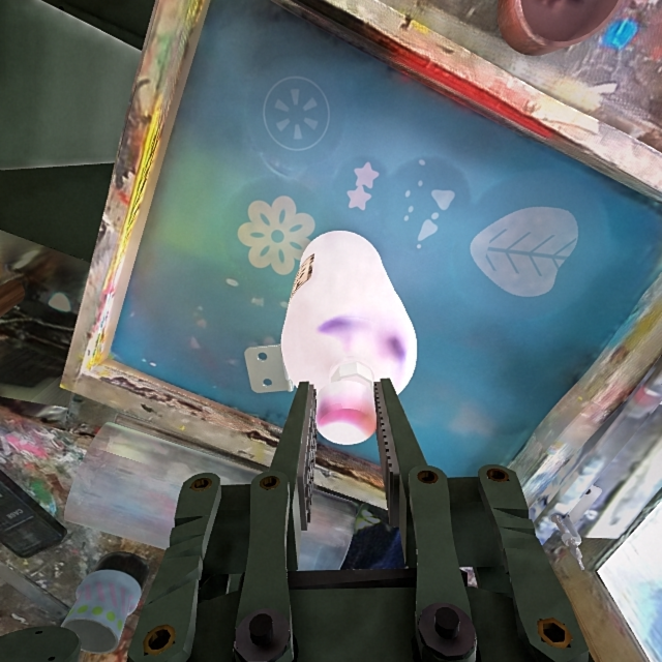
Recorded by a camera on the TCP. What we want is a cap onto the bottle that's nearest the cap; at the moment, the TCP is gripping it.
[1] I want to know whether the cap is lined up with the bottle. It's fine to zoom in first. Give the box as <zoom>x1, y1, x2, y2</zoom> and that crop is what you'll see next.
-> <zoom>290, 330, 400, 440</zoom>
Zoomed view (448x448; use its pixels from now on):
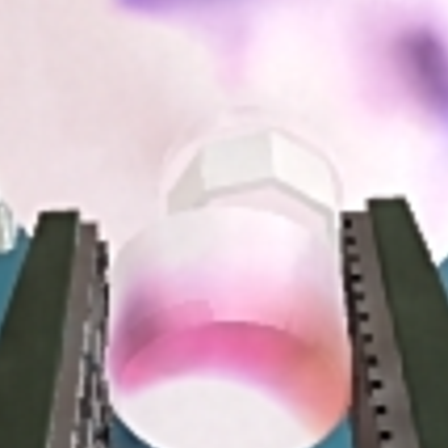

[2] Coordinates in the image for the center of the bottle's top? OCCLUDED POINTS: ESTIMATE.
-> (256, 257)

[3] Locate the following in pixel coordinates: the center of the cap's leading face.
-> (225, 291)

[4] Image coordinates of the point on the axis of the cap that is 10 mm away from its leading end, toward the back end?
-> (228, 357)

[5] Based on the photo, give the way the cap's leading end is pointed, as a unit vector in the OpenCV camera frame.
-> [0.00, -0.59, 0.80]

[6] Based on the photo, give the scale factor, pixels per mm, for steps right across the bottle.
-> 8.1

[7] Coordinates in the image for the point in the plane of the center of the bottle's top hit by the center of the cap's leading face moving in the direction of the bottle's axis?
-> (223, 236)

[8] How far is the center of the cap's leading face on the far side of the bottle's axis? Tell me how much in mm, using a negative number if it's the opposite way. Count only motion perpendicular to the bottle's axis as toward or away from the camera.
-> -3.2

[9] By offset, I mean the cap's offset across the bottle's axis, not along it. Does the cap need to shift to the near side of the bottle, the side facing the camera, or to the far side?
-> far

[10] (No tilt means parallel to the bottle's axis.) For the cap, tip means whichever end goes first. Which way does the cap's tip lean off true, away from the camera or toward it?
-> Toward

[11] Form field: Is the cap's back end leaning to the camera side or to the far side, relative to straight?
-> The back end leans 14° to the far side.

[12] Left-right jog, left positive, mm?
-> -3.9 mm

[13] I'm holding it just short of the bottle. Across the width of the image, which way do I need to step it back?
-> To the right.
